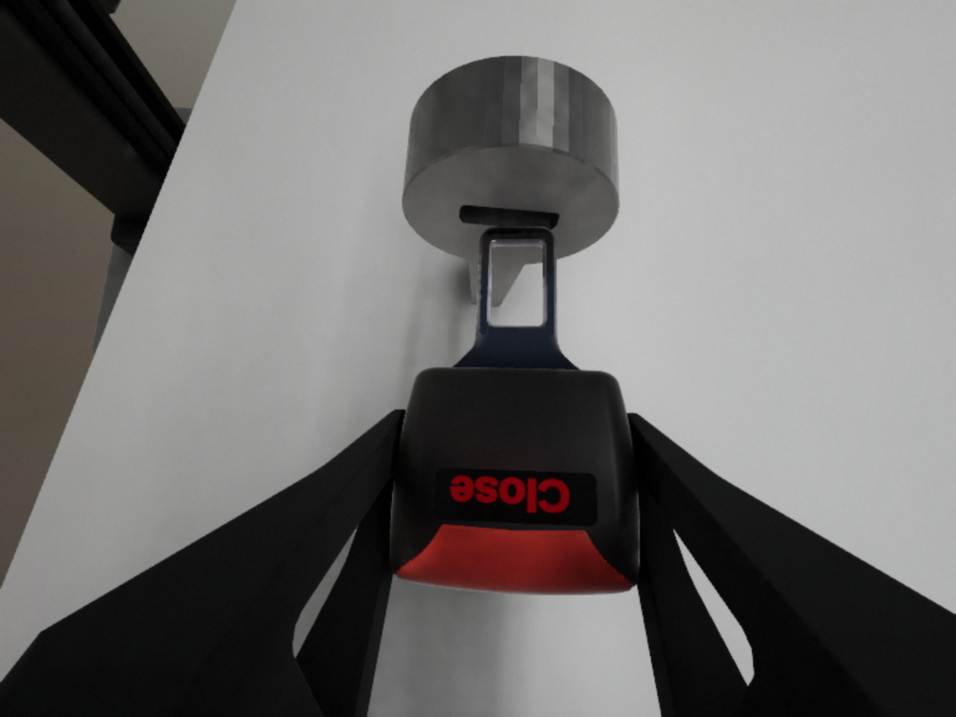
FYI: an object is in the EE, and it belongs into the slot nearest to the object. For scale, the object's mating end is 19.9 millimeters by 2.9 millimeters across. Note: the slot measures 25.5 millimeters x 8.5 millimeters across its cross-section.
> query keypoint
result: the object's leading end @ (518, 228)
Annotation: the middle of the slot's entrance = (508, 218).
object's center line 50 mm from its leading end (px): (514, 415)
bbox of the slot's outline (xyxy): [459, 205, 559, 230]
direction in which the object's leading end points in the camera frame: [0.04, -0.95, 0.31]
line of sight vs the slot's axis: 59°
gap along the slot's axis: 1 mm
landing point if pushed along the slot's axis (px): (518, 225)

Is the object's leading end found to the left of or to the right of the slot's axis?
right

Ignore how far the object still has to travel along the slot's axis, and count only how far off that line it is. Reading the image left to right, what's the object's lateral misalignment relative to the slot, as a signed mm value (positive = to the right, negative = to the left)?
+3 mm

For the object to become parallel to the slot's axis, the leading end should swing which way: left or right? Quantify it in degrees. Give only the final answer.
right, 1°

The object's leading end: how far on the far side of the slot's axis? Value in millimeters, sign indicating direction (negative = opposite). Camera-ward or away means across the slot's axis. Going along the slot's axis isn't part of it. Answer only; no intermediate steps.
3

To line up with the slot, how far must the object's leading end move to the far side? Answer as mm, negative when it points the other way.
-3

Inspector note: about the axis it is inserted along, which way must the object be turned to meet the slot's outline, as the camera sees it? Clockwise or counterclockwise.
clockwise

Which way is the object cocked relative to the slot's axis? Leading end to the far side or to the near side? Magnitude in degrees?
far side, 3°
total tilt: 3°
